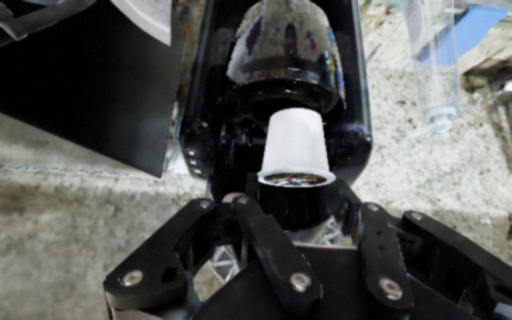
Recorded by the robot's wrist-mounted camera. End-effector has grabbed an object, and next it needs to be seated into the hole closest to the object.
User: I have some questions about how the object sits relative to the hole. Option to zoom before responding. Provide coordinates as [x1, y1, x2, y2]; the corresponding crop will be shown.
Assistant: [200, 50, 380, 230]
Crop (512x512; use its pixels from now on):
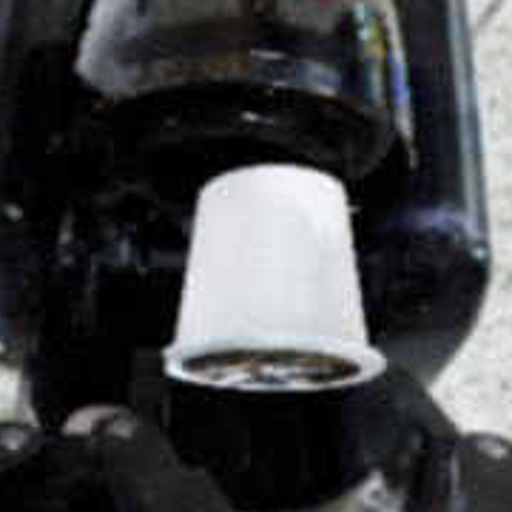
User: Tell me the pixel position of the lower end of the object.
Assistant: (270, 200)
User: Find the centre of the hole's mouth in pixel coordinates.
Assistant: (226, 178)
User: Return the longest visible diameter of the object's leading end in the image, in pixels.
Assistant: 147 px
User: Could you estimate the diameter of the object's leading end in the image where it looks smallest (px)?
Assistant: 63 px
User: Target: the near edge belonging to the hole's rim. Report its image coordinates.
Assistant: (225, 135)
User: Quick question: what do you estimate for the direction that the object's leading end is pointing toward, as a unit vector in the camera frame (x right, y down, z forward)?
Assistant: [0.05, -0.96, 0.27]
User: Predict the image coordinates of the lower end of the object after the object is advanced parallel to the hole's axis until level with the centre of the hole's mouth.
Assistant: (272, 163)
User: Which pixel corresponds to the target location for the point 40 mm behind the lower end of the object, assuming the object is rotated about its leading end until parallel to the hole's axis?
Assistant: (266, 357)
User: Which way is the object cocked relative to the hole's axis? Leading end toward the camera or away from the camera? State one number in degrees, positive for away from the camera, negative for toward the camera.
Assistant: +2
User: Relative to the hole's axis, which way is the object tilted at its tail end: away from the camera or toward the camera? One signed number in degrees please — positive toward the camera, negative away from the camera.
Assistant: +2
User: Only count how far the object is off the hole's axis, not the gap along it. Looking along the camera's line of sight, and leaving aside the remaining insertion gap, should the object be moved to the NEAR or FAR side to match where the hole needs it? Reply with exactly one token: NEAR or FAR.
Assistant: FAR
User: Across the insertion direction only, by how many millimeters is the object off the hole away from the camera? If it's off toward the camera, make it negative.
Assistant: -9.3 mm
